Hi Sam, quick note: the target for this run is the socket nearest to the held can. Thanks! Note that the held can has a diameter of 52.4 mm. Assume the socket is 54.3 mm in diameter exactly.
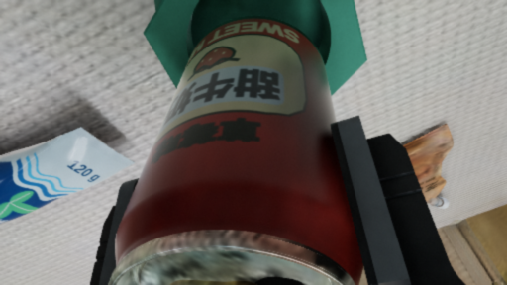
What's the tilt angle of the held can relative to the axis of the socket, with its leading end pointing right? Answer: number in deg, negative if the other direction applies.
5

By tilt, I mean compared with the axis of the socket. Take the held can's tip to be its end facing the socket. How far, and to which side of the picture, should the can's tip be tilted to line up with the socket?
5° to the left

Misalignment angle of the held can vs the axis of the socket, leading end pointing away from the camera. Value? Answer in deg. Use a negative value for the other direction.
-3

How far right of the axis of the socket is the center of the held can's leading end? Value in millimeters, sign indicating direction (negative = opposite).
-2.5

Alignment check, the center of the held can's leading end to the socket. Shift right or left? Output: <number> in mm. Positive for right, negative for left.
2.5

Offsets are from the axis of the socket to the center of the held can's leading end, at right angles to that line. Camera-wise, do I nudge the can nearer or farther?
nearer

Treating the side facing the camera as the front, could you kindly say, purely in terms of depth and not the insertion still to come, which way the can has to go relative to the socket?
Toward the front
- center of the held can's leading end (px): [256, 83]
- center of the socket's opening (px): [259, 47]
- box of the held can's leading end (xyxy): [188, 14, 325, 136]
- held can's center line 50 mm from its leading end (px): [247, 177]
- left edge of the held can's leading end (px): [189, 87]
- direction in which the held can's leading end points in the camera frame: [0.06, -0.64, 0.76]
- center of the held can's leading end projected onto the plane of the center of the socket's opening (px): [255, 75]
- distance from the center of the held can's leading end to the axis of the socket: 11.4 mm
